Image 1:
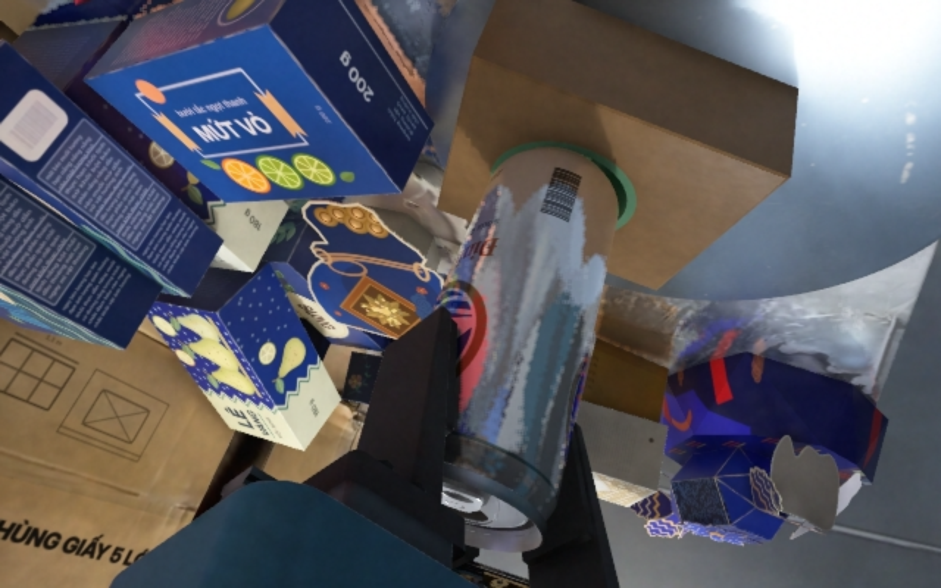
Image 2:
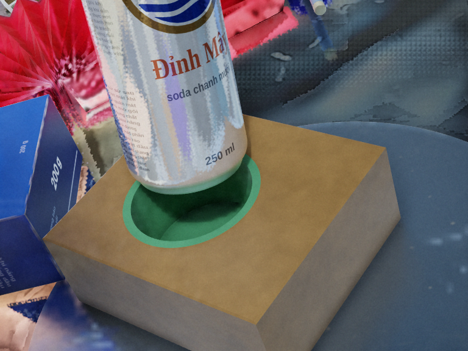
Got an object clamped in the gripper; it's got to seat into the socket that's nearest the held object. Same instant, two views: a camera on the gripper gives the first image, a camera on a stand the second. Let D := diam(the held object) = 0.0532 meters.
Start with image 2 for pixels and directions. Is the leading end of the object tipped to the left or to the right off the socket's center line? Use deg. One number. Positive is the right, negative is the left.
-8

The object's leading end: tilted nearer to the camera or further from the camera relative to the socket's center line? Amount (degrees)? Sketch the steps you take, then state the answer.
If it were straight, the object would be seen about 52° from end-on
It's seen about 61° from end-on
Its tail end leans 61 - 52 = 9° further from the camera, so its leading end points nearer to the camera
So: 9° nearer

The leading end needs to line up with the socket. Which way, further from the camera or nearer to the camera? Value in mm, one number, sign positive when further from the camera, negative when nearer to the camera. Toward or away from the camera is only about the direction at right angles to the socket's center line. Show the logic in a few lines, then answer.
Image 2: leading end at [190, 166], socket at [190, 193]
Image 1: leading end at [554, 193], socket at [561, 194]
Let g be the gap along the axis, d the offset away from image 2's camera, and s the offset to the right in image 2
s ≈ 4.5 mm
In image 2 it looks 11.0 mm out along the axis: 0.77 g + 0.64 d = 11.0
In image 1 it looks 0.4 mm out along the axis: 0.8 g - 0.43 d - 0.41 s = 0.4
Solving: g = 7.3 mm, d = 8.4 mm
So: -8.4
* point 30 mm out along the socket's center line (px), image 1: [543, 252]
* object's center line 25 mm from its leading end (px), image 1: [541, 235]
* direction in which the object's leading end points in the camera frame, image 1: [0.29, -0.74, 0.60]
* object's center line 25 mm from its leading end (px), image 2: [178, 116]
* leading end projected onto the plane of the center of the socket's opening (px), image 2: [195, 178]
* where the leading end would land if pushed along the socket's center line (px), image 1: [559, 179]
